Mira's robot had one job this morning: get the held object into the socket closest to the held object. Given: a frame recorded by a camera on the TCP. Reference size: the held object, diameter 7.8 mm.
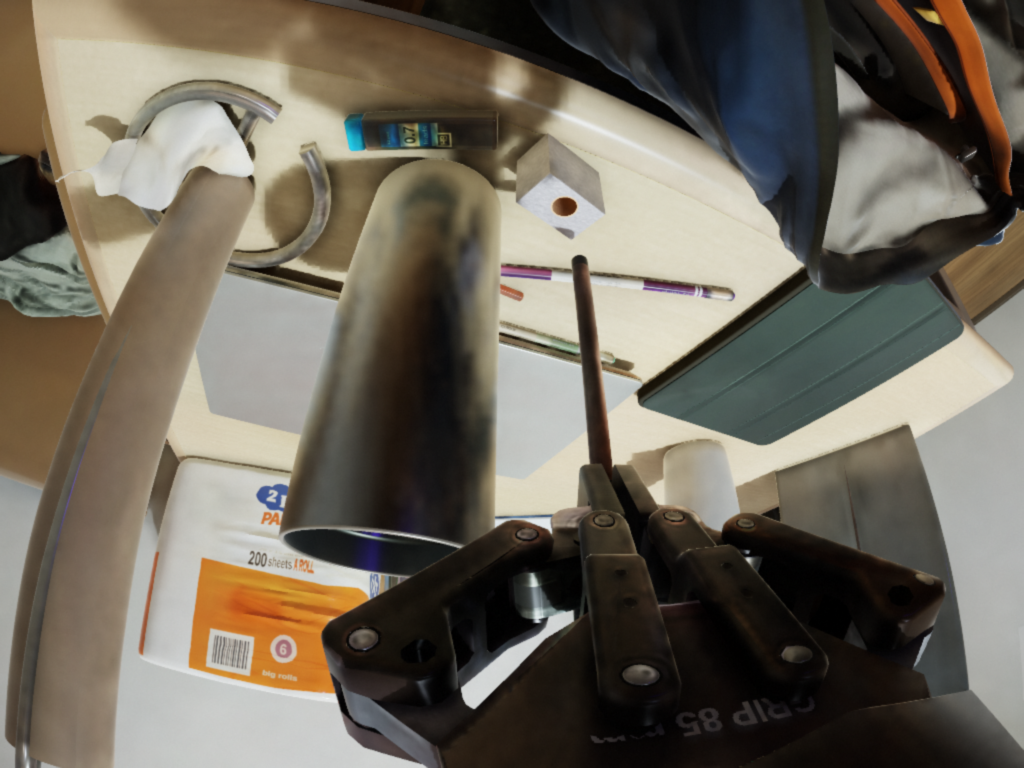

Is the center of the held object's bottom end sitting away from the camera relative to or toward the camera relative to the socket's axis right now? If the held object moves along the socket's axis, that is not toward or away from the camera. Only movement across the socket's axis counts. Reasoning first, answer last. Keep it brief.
Leading end at [579, 260], socket at [564, 206]
Gap along the axis ≈ 18.1 mm
Pushed straight in, it lands at [577, 234]
Its miss has a component of 28.5 px away from the camera
Scale that way ≈ 1.56 px/mm
Offset = 28.5 / 1.56 = 18.3 mm
Answer: away

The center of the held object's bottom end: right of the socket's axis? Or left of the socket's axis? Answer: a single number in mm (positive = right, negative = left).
4.9

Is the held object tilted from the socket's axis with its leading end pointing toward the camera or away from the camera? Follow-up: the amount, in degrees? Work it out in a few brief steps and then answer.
If it were straight, the held object would be seen about 45° from end-on
It's seen about 41° from end-on
Its back end leans 45 - 41 = 4° toward the camera, so its leading end points away from the camera
Answer: 4° away

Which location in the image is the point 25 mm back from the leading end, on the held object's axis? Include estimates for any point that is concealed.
[583, 297]

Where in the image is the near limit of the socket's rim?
[563, 197]

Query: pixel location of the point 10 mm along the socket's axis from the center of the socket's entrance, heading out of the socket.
[565, 220]

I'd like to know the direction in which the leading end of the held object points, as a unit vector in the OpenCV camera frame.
[0.01, -0.81, 0.59]

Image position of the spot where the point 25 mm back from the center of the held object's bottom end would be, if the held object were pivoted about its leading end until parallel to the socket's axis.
[582, 300]
